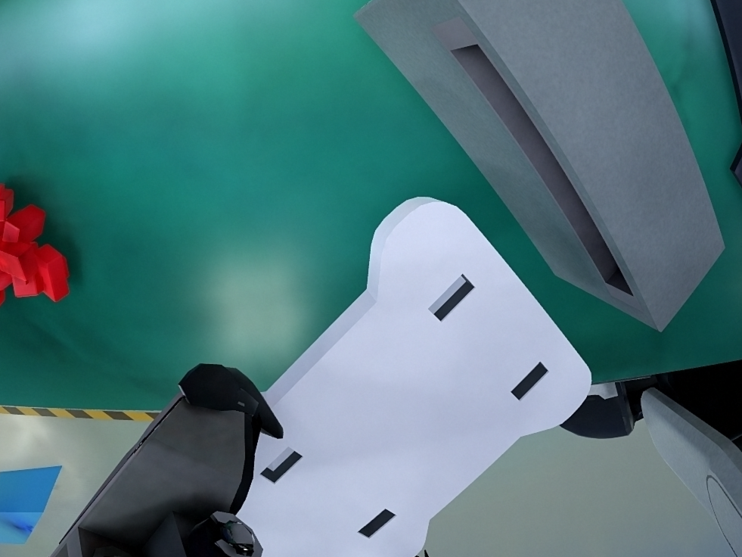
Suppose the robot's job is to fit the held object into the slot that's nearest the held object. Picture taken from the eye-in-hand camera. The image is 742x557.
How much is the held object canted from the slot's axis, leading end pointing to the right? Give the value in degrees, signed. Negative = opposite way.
0
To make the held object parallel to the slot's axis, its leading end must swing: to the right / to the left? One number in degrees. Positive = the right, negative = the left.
0
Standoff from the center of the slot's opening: 20.3 mm
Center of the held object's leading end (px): (526, 293)
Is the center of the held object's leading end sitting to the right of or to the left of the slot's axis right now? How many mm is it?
Right, 11.4 mm
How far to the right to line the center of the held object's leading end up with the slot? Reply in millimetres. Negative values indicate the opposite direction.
-11.4
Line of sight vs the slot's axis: 68 deg
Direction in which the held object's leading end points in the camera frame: [0.70, -0.71, -0.03]
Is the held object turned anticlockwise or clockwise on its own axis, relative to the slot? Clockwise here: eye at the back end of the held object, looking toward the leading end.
Anticlockwise
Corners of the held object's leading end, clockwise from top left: (434, 192), (451, 197), (595, 376), (575, 362)
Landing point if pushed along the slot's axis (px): (580, 234)
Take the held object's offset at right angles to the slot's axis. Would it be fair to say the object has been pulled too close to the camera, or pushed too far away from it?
pushed
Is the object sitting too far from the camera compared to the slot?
Yes
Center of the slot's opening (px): (558, 185)
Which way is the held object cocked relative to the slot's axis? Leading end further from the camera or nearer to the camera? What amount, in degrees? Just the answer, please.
Nearer, 1 deg
